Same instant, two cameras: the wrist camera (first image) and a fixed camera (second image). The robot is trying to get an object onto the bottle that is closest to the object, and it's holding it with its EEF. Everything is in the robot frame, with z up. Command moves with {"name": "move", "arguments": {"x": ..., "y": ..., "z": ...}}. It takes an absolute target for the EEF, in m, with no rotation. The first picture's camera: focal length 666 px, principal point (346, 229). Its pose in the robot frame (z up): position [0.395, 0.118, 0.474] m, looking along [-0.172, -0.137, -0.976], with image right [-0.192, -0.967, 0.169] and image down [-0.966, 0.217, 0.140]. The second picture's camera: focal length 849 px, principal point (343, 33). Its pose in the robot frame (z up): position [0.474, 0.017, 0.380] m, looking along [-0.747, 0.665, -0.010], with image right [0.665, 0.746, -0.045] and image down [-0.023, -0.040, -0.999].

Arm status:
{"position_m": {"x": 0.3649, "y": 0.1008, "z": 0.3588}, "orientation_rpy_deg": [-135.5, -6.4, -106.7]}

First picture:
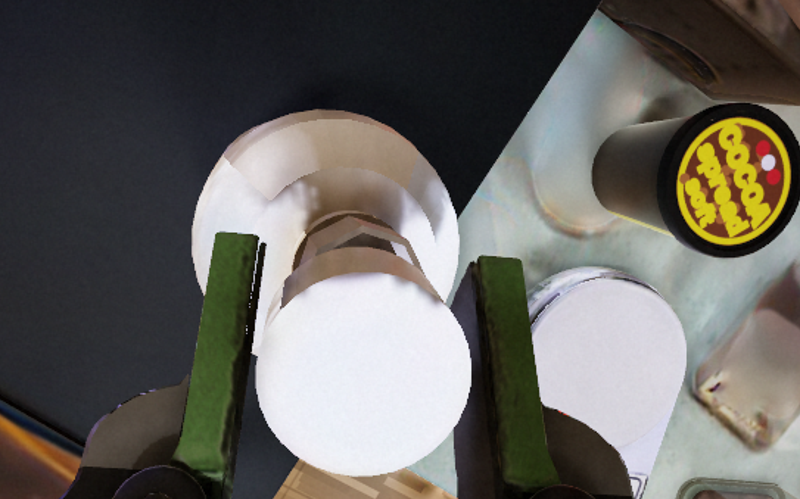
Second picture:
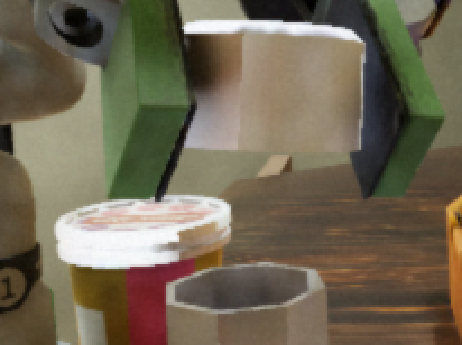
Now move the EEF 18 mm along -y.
{"name": "move", "arguments": {"x": 0.3649, "y": 0.0828, "z": 0.3588}}
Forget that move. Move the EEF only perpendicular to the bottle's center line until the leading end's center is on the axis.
{"name": "move", "arguments": {"x": 0.3667, "y": 0.0941, "z": 0.3588}}
